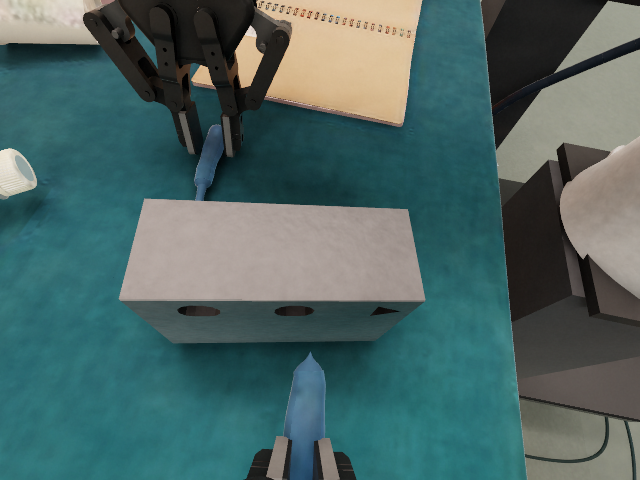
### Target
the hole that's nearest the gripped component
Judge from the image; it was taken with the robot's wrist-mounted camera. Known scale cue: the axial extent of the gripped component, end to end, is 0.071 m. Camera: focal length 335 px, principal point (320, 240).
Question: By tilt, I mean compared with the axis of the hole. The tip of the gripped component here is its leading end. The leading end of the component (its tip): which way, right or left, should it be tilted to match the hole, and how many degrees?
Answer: Left, 6°
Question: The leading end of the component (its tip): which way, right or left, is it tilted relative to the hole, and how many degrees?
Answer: Right, 6°
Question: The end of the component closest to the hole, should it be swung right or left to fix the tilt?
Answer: It should be swung left.
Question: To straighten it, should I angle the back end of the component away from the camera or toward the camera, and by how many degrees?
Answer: Toward the camera, 7 degrees
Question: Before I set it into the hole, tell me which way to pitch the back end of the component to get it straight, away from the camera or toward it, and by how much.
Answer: Toward the camera by 7°
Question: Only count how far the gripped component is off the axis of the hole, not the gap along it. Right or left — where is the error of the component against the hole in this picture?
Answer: Right
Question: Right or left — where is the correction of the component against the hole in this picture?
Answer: Left
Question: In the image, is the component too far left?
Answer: No
